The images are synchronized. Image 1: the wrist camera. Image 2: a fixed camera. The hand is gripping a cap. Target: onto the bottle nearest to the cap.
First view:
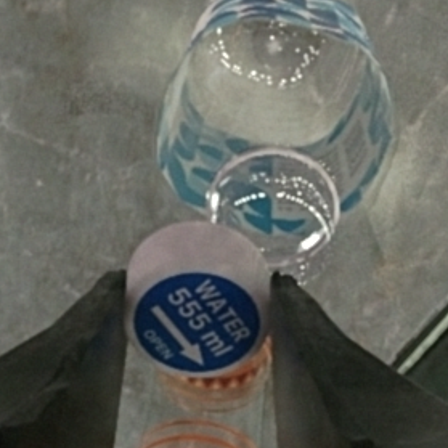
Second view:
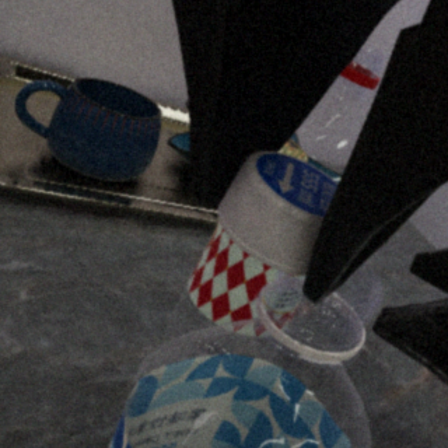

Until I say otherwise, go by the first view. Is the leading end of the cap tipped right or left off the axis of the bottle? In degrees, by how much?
Left, 5°

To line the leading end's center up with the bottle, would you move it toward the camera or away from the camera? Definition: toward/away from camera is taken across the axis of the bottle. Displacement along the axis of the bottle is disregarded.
Toward

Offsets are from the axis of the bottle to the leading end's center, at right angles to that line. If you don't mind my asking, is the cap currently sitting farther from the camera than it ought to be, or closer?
farther

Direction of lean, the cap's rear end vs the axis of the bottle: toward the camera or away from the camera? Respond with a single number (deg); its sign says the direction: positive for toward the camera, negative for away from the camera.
0
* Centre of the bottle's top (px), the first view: (271, 242)
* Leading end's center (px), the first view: (198, 282)
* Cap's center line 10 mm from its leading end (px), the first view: (197, 310)
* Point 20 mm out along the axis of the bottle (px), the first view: (270, 298)
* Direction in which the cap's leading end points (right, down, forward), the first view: [0.01, -0.54, 0.84]
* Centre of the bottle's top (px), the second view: (339, 268)
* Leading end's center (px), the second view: (277, 233)
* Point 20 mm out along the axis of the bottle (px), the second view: (375, 202)
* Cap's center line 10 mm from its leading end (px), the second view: (296, 201)
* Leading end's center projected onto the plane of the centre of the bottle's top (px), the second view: (273, 240)
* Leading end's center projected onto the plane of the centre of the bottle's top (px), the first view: (199, 276)

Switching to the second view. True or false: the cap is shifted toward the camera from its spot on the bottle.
True

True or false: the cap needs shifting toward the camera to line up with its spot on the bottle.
False
